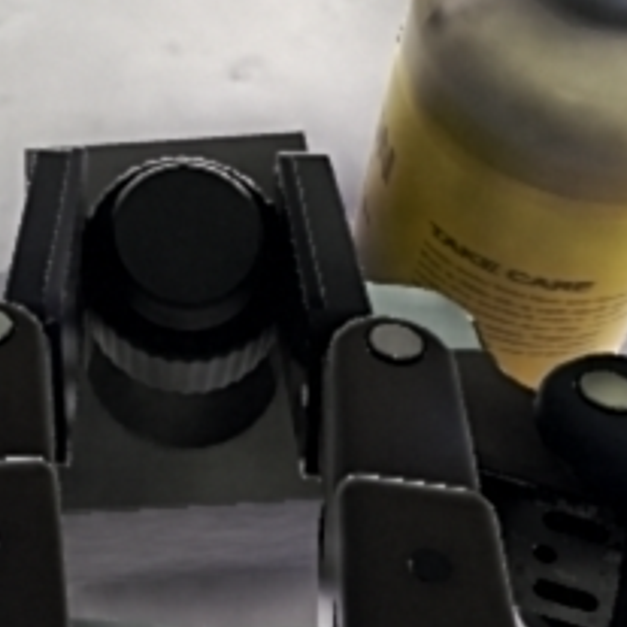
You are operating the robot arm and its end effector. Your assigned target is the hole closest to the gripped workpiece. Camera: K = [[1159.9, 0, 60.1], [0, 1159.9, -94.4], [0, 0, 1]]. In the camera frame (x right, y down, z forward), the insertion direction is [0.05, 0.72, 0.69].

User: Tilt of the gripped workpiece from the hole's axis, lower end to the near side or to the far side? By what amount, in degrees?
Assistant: Far side, 8°

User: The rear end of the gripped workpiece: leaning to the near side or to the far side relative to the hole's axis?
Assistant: Near side

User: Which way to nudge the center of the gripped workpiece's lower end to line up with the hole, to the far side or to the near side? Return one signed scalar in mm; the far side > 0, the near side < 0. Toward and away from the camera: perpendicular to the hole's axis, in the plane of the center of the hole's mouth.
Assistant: 2.0

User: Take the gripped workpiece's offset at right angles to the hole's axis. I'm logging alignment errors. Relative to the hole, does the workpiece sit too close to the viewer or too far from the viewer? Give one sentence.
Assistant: It sits too close to the viewer.

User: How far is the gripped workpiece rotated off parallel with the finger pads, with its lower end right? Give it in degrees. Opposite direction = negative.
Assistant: 0

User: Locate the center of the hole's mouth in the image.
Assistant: [182, 347]

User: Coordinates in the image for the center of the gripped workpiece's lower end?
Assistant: [182, 289]

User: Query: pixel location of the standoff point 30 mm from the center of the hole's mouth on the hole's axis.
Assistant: [187, 244]

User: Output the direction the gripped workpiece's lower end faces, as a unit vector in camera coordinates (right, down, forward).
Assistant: [0.07, 0.61, 0.79]

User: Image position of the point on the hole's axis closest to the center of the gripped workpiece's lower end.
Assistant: [185, 276]

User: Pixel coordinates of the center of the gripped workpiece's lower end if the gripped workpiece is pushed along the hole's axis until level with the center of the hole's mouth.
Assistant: [179, 360]
